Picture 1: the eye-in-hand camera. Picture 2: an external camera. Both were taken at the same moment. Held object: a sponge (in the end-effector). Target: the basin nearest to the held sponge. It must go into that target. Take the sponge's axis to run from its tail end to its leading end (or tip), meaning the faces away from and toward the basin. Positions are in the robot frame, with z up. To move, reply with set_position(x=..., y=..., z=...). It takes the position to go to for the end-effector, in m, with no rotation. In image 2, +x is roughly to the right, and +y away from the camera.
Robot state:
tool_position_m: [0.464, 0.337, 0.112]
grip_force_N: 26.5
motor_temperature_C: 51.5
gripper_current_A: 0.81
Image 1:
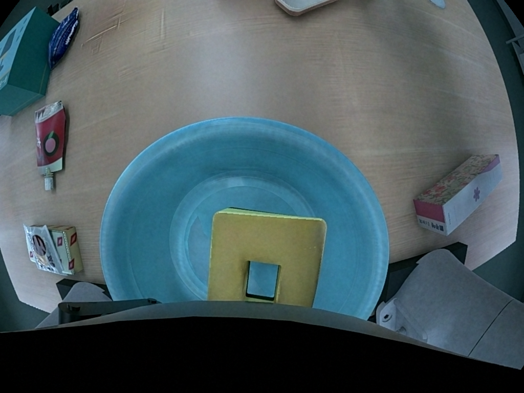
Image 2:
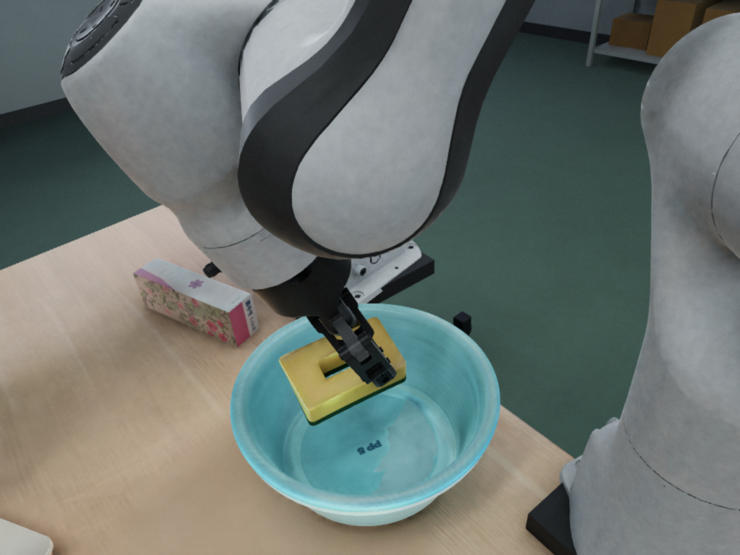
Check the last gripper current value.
0.81 A
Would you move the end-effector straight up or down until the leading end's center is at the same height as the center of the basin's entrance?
set_position(x=0.464, y=0.337, z=0.102)
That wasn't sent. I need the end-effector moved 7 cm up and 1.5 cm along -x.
set_position(x=0.449, y=0.337, z=0.182)
